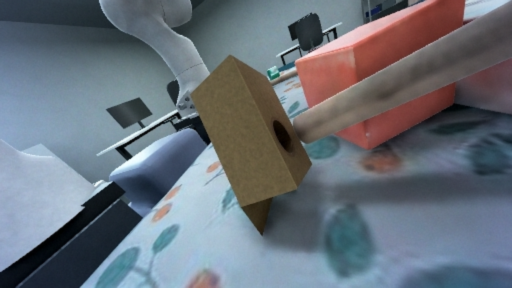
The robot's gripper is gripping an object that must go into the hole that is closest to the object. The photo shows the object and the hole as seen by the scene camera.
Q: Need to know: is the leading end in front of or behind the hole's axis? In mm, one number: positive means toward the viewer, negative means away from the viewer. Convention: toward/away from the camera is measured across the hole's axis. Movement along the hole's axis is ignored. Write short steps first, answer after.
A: Leading end at x=296, y=133, hole at x=283, y=136
Gap along the axis ≈ 3.4 mm
Pushed straight in, it lands at x=290, y=135
Its miss has a component of 6.5 px away from the viewer
Scale that way ≈ 0.55 px/mm
Offset = 6.5 / 0.55 = 11.8 mm
Answer: -11.8

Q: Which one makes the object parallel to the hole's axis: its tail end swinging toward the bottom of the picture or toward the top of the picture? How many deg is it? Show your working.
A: Leading end at x=296, y=133
50 mm back along its center line: x=406, y=79
If it were straight, that would be at x=405, y=77
The difference has a component of 3.2 px toward the bottom of the picture
At about 2.45 px/mm, that's 3.2 / 2.45 = 1.3 mm
Its tail end leans asin(1.3 / 50) = 1° that way, so its leading end points toward the top of the picture
Answer: 1° up

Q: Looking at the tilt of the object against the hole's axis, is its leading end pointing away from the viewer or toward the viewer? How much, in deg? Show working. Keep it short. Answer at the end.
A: Leading end at x=296, y=133
50 mm back along its center line: x=406, y=79
If it were straight, that would be at x=405, y=77
The difference has a component of 0.3 px toward the viewer
At about 1.09 px/mm, that's 0.3 / 1.09 = 0.3 mm
Its tail end leans asin(0.3 / 50) = 0° that way
Answer: 0°

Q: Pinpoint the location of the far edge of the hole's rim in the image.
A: x=288, y=134

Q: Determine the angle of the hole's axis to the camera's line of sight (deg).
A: 72

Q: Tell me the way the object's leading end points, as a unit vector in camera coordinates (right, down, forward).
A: [-0.78, 0.40, 0.48]

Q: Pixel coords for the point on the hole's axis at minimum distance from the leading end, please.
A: x=289, y=133
